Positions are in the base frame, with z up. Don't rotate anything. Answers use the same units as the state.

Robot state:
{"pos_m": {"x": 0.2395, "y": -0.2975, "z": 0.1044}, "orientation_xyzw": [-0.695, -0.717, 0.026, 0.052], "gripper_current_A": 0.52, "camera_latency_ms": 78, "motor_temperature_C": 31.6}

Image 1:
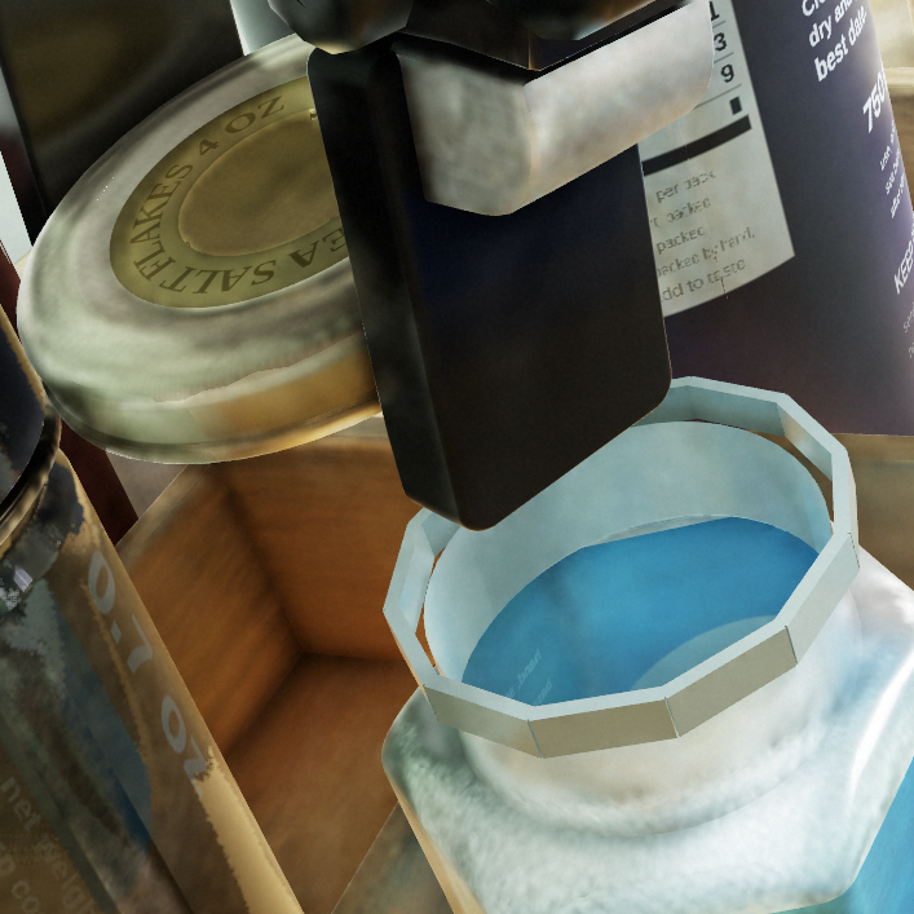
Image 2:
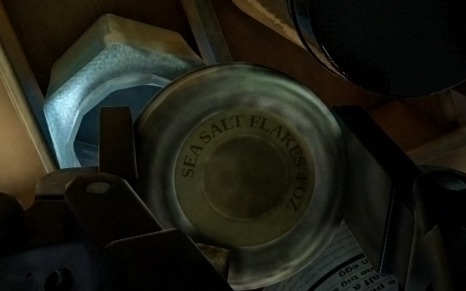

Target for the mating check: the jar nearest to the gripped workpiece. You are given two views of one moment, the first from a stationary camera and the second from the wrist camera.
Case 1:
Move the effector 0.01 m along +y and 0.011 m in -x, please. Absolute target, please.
{"x": 0.2285, "y": -0.2875, "z": 0.1044}
